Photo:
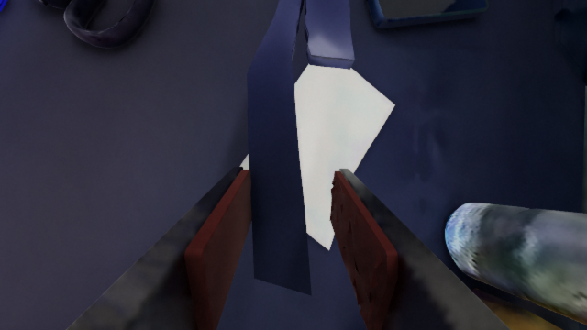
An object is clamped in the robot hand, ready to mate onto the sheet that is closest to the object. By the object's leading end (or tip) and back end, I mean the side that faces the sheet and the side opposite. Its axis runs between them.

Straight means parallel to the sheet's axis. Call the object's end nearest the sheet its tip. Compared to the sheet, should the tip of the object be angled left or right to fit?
Left.
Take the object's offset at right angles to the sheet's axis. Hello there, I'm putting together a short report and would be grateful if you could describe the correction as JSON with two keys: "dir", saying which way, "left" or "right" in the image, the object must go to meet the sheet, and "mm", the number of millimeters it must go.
{"dir": "right", "mm": 50.3}
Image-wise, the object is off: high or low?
Low
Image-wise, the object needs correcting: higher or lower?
Higher
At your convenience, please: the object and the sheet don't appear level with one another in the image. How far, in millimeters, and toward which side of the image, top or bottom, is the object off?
Toward the bottom, 5.8 mm
